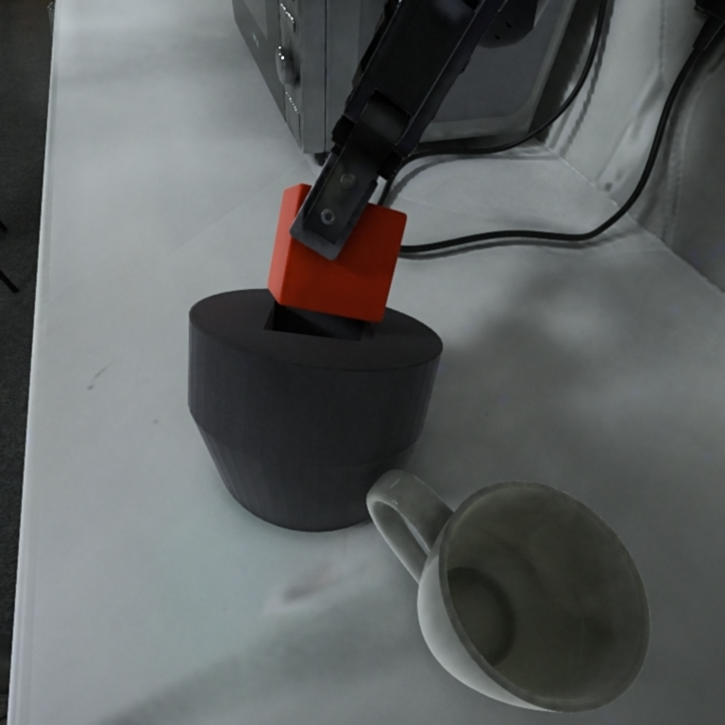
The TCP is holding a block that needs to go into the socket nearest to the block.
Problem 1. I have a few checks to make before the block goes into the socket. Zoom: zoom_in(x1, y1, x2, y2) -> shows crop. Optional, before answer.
zoom_in(160, 200, 400, 440)
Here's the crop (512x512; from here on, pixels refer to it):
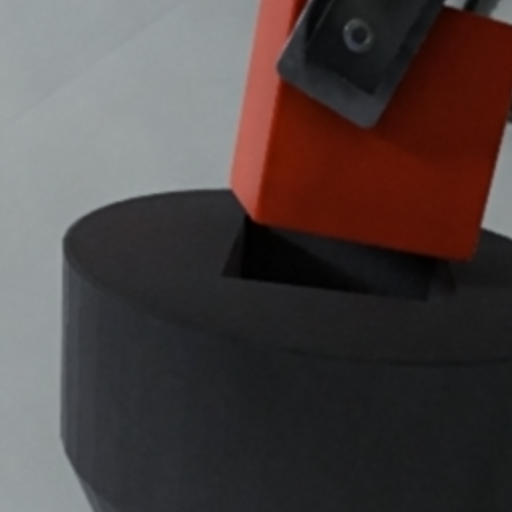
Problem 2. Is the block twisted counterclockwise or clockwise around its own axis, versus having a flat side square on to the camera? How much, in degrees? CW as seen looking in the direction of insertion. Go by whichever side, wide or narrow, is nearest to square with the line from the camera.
counterclockwise, 15 deg
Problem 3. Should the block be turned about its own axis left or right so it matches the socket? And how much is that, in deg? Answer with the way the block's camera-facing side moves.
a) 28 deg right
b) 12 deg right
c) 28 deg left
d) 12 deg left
d
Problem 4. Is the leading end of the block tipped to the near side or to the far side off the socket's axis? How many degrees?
near side, 7 deg
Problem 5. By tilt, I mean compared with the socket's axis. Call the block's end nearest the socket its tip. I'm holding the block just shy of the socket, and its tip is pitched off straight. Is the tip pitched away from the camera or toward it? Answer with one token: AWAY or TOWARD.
TOWARD
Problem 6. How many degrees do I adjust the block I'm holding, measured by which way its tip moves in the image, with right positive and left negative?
5°
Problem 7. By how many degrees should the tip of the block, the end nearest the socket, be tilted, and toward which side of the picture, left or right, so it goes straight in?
5° to the right
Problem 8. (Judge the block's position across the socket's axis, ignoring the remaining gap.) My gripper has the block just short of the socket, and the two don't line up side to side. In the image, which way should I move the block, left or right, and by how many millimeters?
Right, 1.3 mm
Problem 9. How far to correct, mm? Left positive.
-1.3 mm
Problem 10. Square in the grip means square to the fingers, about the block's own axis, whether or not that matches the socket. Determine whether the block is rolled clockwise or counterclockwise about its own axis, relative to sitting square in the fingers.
counterclockwise
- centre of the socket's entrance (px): x=344, y=255
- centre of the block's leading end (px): x=342, y=222
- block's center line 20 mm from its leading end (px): x=361, y=137
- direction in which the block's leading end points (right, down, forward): [-0.23, 0.94, 0.24]
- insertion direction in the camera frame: [-0.16, 0.92, 0.36]
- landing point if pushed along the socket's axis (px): x=338, y=252
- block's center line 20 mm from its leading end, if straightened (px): x=353, y=136
